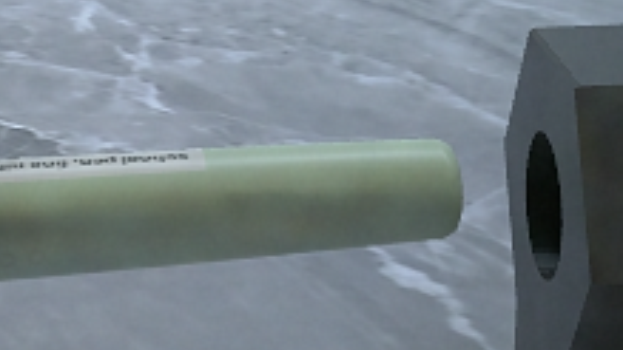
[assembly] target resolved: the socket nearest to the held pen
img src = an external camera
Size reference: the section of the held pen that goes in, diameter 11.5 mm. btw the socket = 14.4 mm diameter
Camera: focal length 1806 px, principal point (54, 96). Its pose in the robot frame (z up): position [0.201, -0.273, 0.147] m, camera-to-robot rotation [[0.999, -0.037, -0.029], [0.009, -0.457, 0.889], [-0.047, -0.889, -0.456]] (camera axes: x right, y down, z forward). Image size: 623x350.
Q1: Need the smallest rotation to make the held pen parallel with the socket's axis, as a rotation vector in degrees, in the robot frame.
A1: [0, 1, -3]

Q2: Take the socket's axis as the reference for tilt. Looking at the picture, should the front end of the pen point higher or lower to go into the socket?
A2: lower

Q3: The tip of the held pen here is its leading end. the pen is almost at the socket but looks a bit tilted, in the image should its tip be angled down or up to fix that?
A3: its tip should be angled down.

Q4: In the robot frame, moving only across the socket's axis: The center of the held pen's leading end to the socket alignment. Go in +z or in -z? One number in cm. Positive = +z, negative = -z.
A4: -0.1

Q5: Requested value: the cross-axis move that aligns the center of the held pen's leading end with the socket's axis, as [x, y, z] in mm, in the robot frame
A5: [0.0, -1.6, -1.5]

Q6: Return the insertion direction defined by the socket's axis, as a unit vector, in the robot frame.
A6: [1.00, 0.00, 0.00]

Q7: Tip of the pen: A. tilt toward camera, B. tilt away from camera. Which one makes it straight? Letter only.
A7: A

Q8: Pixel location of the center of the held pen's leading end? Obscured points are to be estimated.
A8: (456, 187)

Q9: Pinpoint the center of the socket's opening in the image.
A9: (543, 205)

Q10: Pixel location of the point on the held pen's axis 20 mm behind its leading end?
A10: (249, 202)

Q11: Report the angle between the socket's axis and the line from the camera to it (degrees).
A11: 77

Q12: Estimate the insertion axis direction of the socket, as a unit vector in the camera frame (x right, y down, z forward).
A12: [1.00, -0.04, -0.03]

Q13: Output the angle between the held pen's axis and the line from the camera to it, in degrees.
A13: 77

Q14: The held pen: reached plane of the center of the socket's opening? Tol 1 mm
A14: no

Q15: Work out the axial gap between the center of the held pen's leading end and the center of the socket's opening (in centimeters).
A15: 0.8

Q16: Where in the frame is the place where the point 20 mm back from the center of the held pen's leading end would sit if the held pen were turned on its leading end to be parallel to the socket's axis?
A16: (248, 194)

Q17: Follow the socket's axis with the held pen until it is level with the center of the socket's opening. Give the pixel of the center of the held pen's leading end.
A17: (540, 184)
